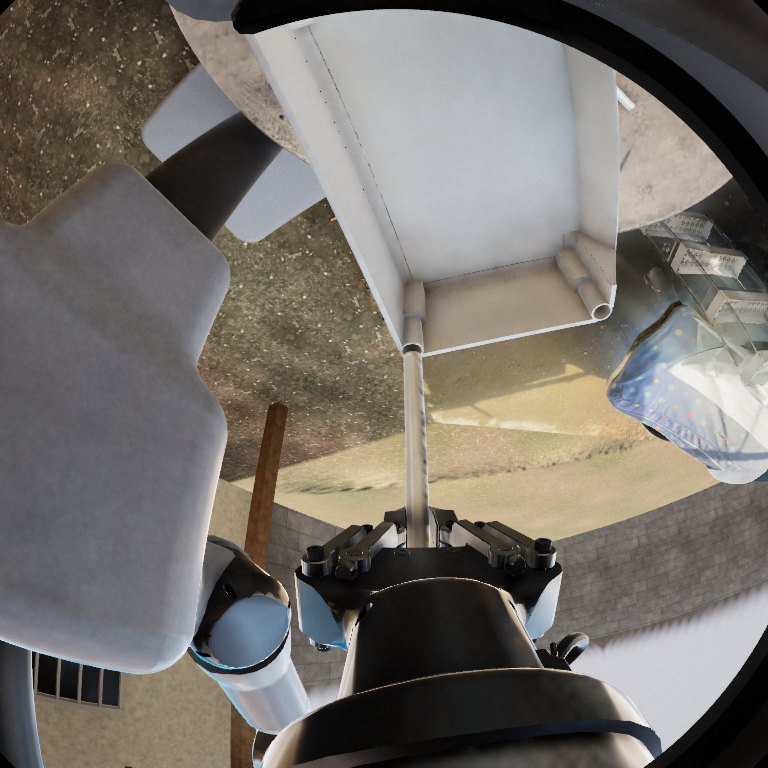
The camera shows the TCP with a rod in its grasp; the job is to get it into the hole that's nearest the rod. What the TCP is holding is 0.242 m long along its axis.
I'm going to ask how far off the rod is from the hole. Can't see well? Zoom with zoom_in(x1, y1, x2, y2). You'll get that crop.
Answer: zoom_in(360, 310, 460, 410)
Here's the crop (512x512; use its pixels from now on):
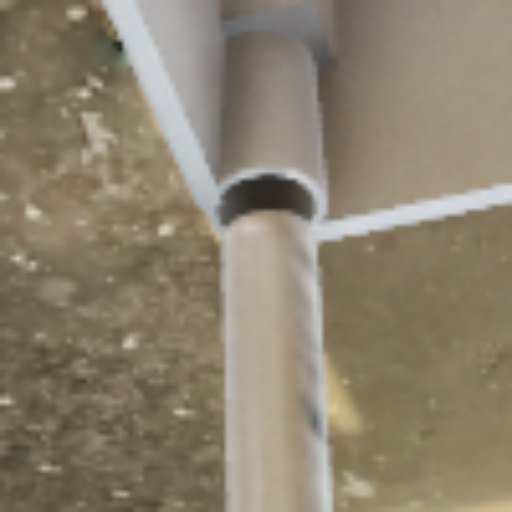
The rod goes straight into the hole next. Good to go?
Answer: No. Swing the rod's rear end 3.7 deg to the near side, pivoting on its leading end. Move the rod 3.8 mm to the near side. Then guide it straight in.
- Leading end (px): [269, 238]
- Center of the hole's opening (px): [266, 209]
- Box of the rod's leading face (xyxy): [222, 209, 316, 266]
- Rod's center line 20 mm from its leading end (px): [273, 347]
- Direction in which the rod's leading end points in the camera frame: [0.01, -0.83, 0.55]
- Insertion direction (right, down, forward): [0.01, -0.80, 0.60]
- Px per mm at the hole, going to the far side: 4.5
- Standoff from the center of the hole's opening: 2.6 mm
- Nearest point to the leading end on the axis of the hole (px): [267, 221]
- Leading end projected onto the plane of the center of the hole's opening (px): [268, 225]
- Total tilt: 3.7 deg
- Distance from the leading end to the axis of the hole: 3.8 mm
